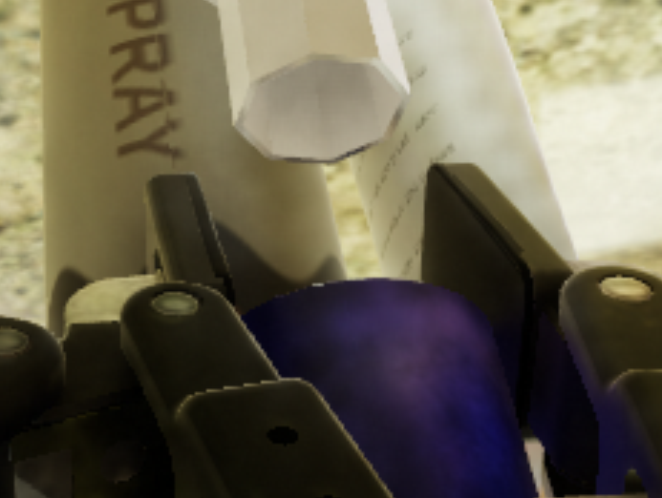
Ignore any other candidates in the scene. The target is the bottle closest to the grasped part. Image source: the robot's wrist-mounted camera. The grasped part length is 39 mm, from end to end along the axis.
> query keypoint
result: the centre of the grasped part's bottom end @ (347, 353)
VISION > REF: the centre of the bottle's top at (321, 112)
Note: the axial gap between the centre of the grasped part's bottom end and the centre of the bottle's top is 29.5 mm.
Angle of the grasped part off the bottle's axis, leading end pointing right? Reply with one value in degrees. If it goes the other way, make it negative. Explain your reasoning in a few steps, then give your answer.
Leading end at (347, 353)
10 mm back along its center line: (362, 426)
If it were straight, that would be at (361, 427)
The difference has a component of 1.3 px right
At about 8.45 px/mm, that's 1.3 / 8.45 = 0.2 mm
Its back end leans asin(0.2 / 10) = 1° that way, so its leading end points left
Final answer: -1
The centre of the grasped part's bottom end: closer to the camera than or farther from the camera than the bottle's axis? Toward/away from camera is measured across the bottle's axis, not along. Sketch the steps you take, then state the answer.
Leading end at (347, 353), bottle at (321, 112)
Gap along the axis ≈ 29.5 mm
Pushed straight on, it lands at (314, 171)
Its miss has a component of 57.1 px farther from the camera
Scale that way ≈ 4.49 px/mm
Offset = 57.1 / 4.49 = 12.7 mm
Final answer: Farther
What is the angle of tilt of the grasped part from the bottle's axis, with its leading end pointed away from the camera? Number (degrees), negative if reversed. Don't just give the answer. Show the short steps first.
If it were straight, the grasped part would be seen about 61° from end-on
It's seen about 61° from end-on
Its back end leans 61 - 61 = 0°
Final answer: 0
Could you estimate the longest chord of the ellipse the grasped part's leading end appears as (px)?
284 px
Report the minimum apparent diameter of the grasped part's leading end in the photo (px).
139 px
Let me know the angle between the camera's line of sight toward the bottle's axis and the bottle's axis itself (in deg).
50 degrees
